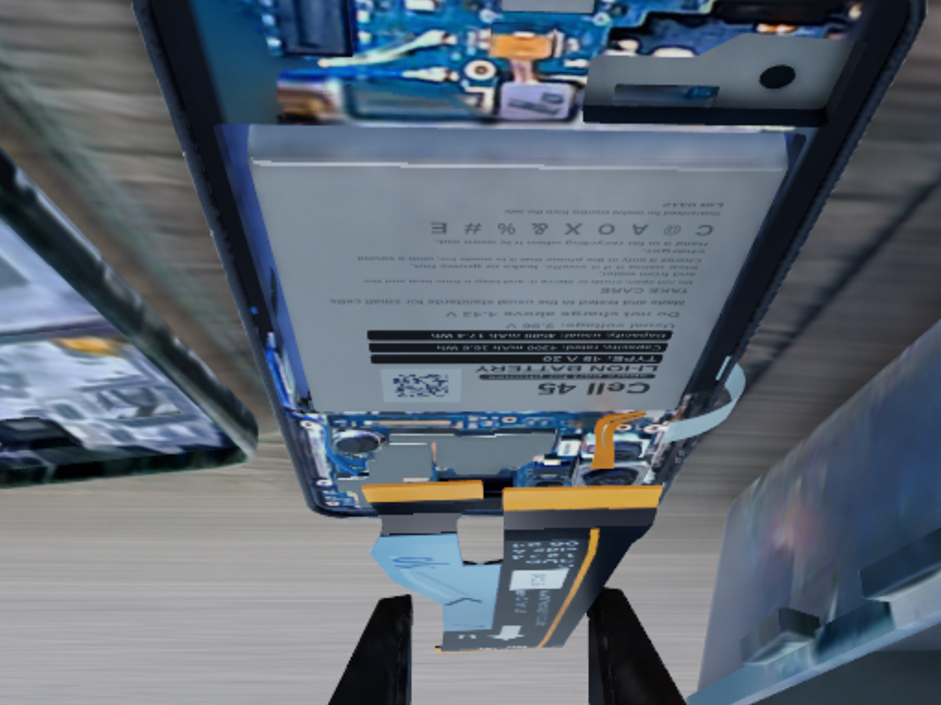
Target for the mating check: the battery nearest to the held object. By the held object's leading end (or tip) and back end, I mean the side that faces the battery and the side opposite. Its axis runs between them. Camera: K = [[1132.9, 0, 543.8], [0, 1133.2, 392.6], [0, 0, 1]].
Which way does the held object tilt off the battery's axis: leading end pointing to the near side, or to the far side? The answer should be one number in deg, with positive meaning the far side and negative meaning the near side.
-3.4

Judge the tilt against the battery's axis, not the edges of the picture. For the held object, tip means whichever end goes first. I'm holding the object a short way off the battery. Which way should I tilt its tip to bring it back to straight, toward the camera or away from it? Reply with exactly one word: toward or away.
away

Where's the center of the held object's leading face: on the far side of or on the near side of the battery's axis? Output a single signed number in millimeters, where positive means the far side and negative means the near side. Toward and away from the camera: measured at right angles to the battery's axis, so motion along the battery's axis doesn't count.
-6.6

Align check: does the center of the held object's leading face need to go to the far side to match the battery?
yes

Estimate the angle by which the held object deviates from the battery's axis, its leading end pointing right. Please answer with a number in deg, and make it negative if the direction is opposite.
-0.2
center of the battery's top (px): (509, 312)
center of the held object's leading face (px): (514, 590)
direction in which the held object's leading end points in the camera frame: [-0.04, -0.94, 0.35]
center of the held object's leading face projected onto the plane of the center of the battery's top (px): (505, 288)
